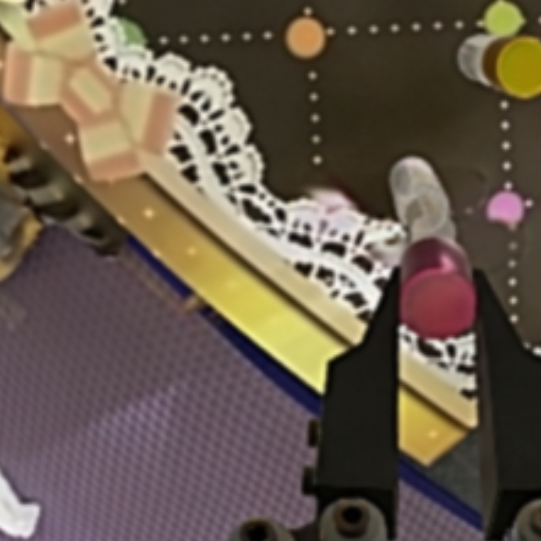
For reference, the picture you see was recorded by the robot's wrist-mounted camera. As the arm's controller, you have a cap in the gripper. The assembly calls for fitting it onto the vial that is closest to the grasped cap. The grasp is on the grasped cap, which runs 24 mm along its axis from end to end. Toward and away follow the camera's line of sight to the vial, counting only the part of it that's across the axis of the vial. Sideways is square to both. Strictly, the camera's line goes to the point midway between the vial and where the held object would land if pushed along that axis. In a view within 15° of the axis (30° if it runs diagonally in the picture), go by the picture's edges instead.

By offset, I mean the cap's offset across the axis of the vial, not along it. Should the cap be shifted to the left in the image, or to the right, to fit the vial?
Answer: It should be shifted to the right.
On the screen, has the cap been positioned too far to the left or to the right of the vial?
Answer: It has been positioned too far to the left.
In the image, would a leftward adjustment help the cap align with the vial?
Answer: No
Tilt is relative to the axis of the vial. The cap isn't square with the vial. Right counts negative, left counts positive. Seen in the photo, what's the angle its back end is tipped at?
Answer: 4°
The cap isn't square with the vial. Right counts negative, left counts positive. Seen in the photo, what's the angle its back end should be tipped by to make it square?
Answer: -4°
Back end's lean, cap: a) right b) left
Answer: b
